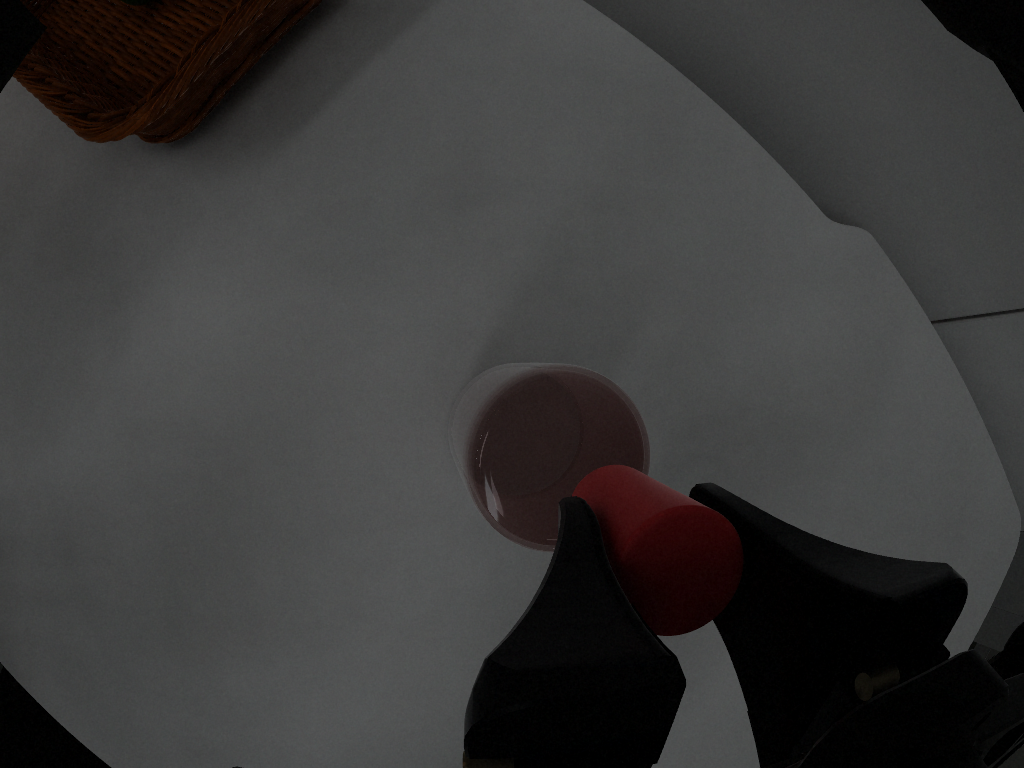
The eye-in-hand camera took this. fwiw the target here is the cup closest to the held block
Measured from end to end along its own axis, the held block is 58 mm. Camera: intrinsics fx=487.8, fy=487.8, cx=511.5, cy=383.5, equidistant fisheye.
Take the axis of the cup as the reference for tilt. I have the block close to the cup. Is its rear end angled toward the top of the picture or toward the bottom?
Top
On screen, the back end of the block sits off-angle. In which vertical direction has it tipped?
Up
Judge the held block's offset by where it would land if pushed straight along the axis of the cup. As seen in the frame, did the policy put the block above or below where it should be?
Below
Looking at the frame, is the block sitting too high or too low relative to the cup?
Too low
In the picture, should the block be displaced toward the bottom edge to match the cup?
No
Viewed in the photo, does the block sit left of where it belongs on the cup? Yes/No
No
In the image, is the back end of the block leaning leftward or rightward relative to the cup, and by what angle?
Leftward, 7°
